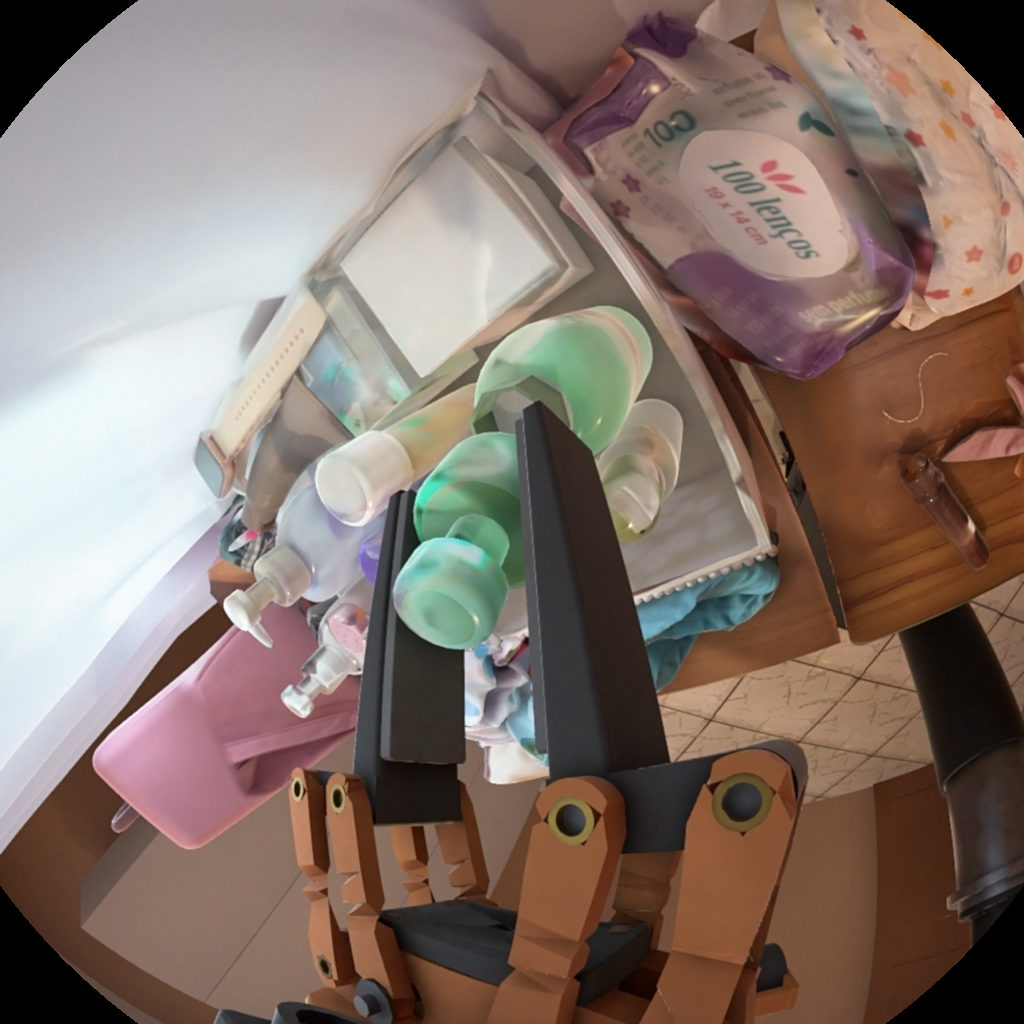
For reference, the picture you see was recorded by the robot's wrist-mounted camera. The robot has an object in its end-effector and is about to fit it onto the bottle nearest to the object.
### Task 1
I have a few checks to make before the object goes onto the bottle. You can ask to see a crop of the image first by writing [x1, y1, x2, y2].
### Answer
[330, 360, 680, 710]
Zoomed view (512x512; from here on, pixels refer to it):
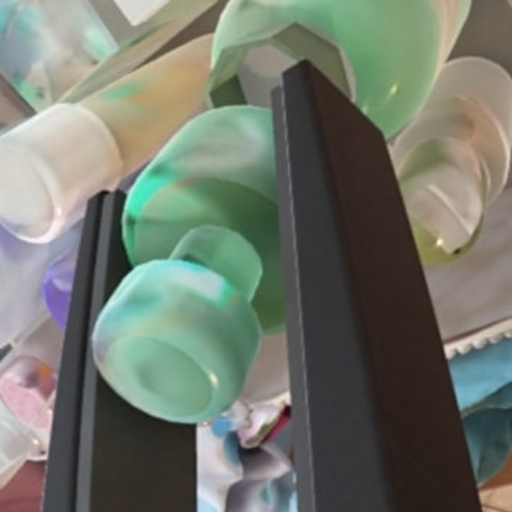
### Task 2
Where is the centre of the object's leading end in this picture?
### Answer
[254, 197]
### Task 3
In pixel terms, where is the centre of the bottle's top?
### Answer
[265, 104]
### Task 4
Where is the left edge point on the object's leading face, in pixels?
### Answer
[161, 186]
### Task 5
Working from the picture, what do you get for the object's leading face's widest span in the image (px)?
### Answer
199
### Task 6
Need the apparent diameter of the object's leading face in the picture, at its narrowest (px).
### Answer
163
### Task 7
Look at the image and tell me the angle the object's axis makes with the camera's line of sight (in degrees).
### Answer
35
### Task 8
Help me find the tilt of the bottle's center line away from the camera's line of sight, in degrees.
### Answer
30
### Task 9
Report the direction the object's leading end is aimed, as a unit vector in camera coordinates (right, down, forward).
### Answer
[0.26, -0.54, 0.80]
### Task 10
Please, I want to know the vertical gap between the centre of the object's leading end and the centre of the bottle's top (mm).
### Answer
25.0
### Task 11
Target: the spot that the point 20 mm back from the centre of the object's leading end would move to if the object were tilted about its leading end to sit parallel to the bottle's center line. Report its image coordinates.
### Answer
[199, 260]
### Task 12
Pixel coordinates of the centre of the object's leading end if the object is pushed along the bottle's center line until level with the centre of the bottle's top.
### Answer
[303, 141]
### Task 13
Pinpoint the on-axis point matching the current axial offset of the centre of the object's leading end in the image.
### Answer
[209, 153]
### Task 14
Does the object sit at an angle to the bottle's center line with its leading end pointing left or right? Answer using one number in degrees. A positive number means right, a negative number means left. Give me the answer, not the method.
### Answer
-7
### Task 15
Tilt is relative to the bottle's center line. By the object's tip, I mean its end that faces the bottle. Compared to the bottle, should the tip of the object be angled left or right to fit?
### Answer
Right.
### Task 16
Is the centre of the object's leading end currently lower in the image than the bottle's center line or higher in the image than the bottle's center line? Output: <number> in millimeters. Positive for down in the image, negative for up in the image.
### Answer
6.8
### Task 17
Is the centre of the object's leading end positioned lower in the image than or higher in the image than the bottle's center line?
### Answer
Lower
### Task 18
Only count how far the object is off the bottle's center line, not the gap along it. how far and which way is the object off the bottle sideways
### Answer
8.1 mm right
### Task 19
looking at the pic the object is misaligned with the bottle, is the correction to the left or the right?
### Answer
to the left
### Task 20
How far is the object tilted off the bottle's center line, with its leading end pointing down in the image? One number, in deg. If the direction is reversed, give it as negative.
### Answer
-3
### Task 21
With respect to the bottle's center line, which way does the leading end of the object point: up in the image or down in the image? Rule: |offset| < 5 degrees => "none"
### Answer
none
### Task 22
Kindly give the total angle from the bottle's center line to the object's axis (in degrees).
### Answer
8
